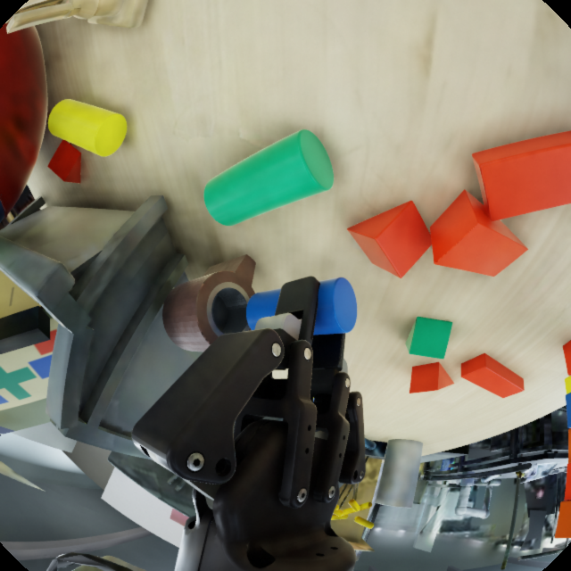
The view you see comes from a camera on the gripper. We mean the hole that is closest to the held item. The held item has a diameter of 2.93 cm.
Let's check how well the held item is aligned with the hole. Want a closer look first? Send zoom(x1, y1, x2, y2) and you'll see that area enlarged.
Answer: zoom(170, 180, 390, 400)
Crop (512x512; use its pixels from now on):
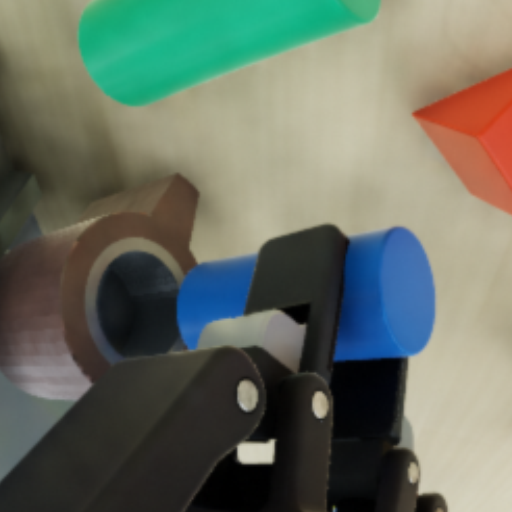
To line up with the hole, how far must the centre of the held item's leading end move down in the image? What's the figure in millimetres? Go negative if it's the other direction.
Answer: -4
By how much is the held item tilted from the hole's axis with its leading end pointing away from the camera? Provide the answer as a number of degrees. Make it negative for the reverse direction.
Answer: 0.1
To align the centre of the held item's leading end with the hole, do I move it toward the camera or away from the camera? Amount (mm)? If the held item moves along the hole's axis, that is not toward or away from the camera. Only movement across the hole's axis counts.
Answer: 15 mm toward
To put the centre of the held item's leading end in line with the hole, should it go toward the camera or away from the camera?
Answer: toward
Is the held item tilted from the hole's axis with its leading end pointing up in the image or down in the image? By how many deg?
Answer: 0.1° up
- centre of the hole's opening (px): [142, 306]
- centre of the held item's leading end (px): [213, 313]
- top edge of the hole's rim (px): [135, 250]
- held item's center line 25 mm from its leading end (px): [284, 305]
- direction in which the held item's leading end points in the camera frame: [-0.78, 0.15, 0.61]
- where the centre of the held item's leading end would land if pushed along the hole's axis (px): [182, 316]
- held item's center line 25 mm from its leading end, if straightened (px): [284, 305]
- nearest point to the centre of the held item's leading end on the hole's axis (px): [172, 302]
